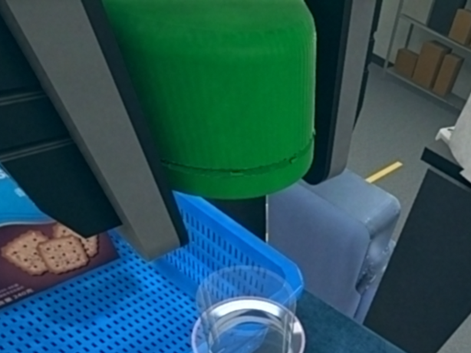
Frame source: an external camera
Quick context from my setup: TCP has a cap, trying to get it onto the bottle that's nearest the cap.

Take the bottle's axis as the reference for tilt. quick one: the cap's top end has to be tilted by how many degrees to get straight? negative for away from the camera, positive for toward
-3.2°
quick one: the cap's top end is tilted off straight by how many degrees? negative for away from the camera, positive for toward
+3.2°
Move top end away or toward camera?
away
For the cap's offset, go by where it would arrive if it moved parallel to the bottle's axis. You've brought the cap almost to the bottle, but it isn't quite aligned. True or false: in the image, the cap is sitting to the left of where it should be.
True
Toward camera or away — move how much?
3.4 mm toward the camera.
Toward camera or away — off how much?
3.4 mm away from the camera.
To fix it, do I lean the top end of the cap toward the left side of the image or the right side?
Right side
